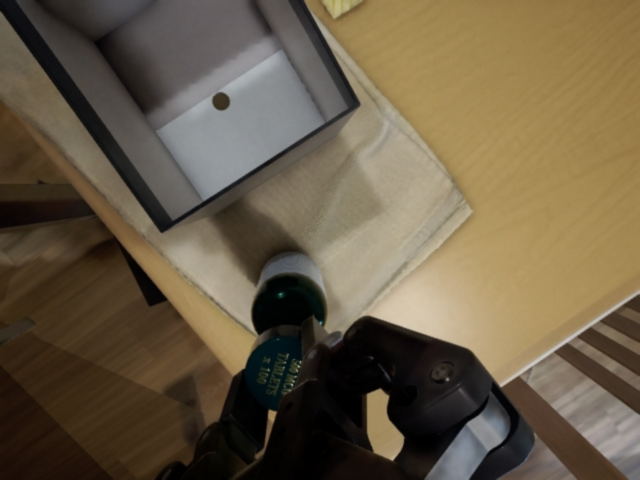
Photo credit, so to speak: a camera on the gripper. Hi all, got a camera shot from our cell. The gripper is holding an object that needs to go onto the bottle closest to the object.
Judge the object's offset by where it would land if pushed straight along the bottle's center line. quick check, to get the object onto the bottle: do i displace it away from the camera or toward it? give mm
toward the camera, 8 mm
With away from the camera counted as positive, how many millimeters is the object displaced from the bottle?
8 mm
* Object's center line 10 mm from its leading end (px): [286, 371]
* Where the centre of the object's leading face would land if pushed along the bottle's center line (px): [288, 342]
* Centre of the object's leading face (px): [287, 361]
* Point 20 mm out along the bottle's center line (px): [288, 344]
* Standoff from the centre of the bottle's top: 22 mm
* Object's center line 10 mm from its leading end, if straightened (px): [286, 371]
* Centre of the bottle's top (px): [289, 328]
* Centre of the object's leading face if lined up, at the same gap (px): [288, 345]
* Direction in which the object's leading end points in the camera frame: [-0.05, -0.17, 0.98]
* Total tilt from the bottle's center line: 1°
